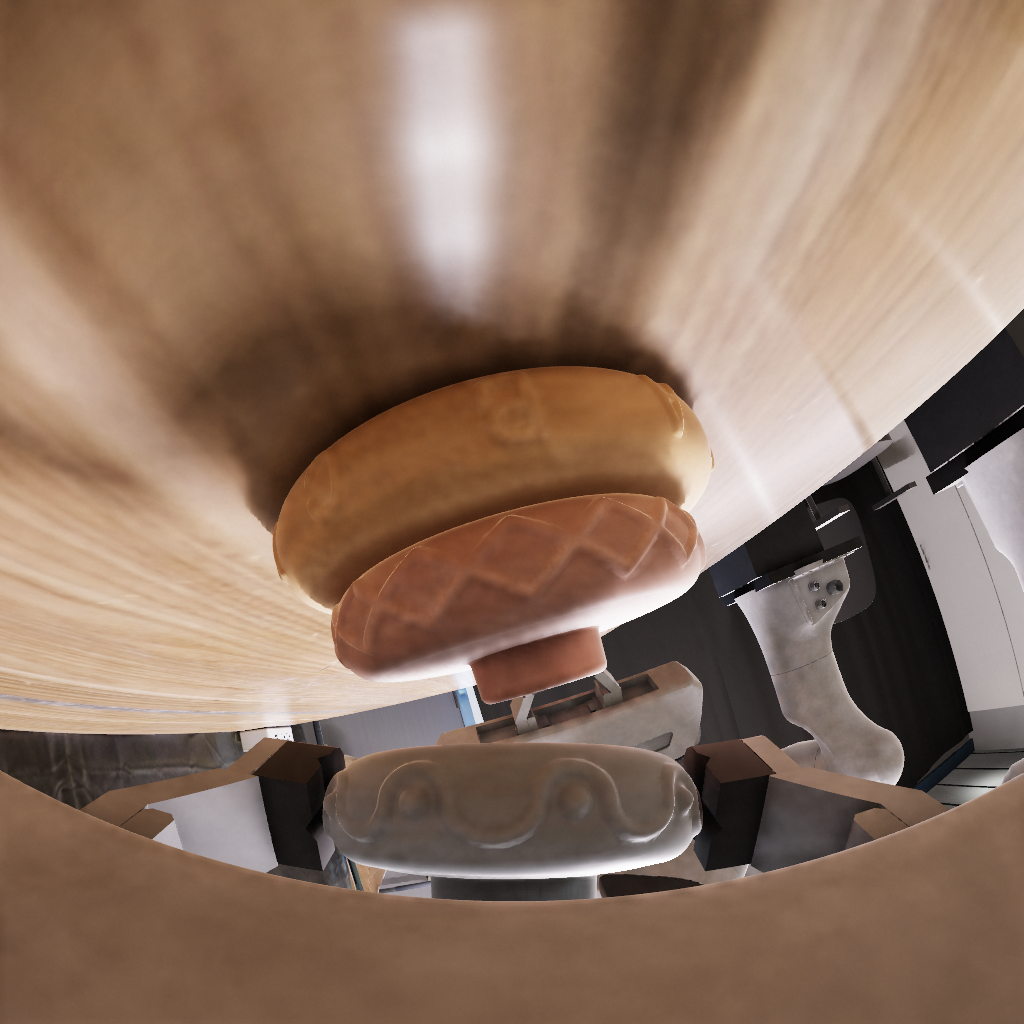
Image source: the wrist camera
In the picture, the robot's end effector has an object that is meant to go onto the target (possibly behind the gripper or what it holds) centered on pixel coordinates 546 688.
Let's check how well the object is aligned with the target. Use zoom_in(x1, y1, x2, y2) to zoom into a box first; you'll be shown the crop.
zoom_in(190, 504, 710, 1024)
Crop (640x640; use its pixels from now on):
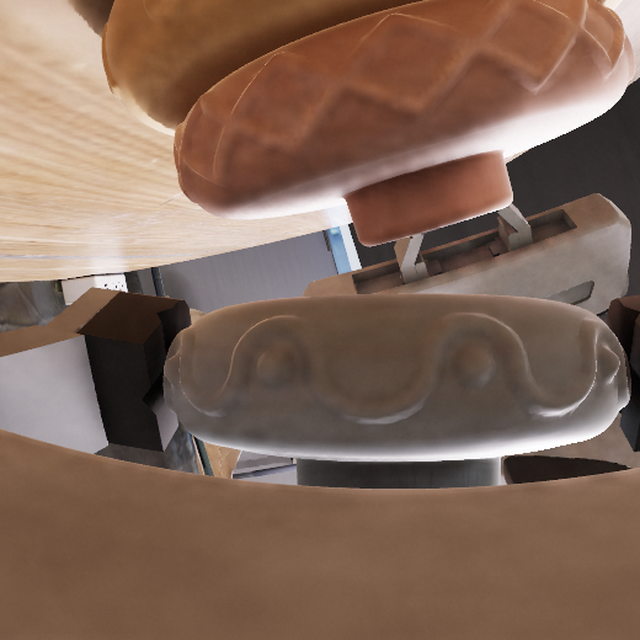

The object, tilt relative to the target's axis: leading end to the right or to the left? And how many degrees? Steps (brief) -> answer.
Leading end at (397,333)
20 mm back along its center line: (398,472)
If it were straight, that would be at (435,458)
The difference has a component of 35.5 px to the left
At about 7.35 px/mm, that's 35.5 / 7.35 = 4.8 mm
Its rear end leans asin(4.8 / 20) = 14° that way, so its leading end points to the right
Answer: right, 14°

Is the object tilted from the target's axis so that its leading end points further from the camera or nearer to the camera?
further

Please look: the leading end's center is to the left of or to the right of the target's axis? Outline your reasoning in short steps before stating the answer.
Leading end at (397,333), target at (439,227)
Gap along the axis ≈ 13.0 mm
Pushed straight on, it lands at (371,247)
Its miss has a component of 69.7 px to the left
Scale that way ≈ 6.66 px/mm
Offset = 69.7 / 6.66 = 10.5 mm
Answer: left

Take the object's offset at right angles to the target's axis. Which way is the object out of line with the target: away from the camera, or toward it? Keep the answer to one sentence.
It is out of line toward the camera.

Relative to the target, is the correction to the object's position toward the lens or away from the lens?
Away from the lens

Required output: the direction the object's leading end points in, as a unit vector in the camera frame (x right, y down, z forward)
[-0.01, -0.77, 0.64]

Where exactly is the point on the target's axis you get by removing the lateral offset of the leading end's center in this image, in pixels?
(461,302)
